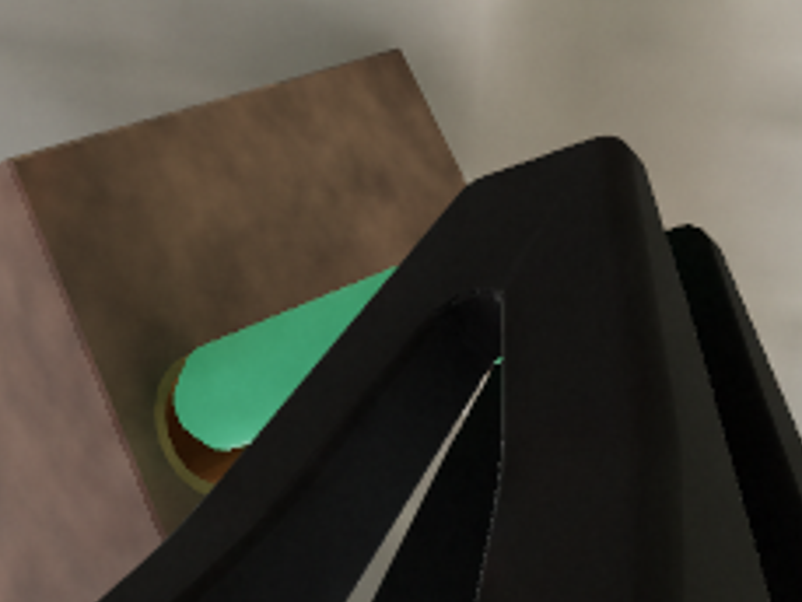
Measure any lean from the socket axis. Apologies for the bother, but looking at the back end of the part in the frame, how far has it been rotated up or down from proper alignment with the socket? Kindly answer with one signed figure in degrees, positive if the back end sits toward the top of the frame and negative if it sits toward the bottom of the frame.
-5°
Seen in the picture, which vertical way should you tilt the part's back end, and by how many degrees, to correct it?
Up, 5°
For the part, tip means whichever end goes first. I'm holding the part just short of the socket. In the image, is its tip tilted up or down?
Up
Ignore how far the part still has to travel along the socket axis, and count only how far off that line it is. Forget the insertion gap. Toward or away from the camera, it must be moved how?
Away from the camera
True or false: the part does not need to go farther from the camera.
False
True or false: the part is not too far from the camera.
True
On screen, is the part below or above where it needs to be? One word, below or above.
above
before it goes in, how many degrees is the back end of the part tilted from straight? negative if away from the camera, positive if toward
-4°
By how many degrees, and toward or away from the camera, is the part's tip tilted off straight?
4 degrees, toward the camera.
